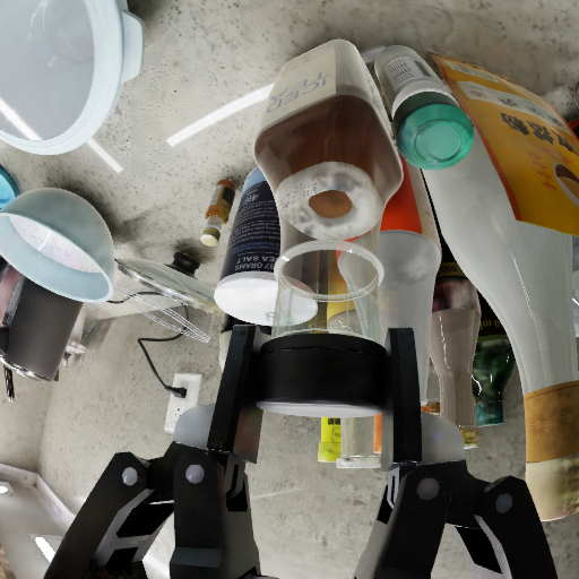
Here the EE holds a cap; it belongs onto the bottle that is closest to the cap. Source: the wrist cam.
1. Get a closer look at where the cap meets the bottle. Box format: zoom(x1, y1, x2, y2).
zoom(220, 270, 400, 450)
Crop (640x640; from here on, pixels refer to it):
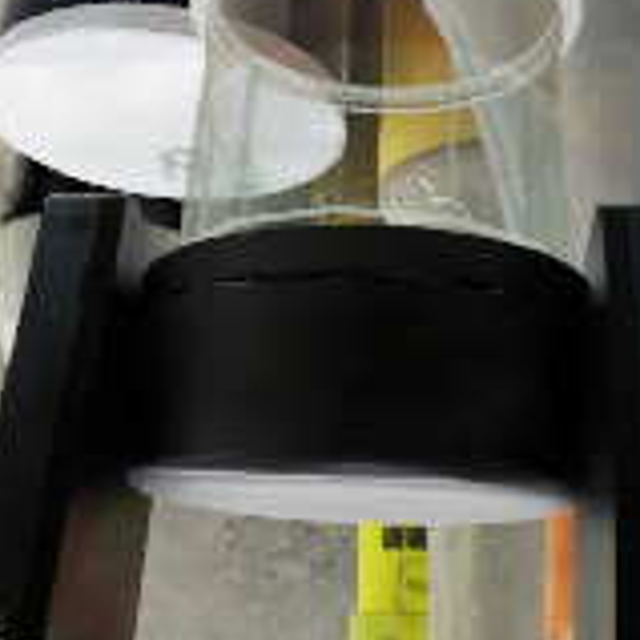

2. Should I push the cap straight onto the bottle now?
Yes. It's lined up and straight, so push it straight on.
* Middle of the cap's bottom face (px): [367, 299]
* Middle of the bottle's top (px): [370, 280]
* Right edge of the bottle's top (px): [563, 287]
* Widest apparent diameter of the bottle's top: 388 px
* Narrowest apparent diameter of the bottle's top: 123 px
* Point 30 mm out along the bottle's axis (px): [344, 623]
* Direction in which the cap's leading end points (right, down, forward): [0.09, -0.87, 0.49]
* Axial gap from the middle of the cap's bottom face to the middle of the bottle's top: 1.8 mm
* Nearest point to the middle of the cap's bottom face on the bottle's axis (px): [368, 299]
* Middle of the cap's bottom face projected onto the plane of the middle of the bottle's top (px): [368, 280]
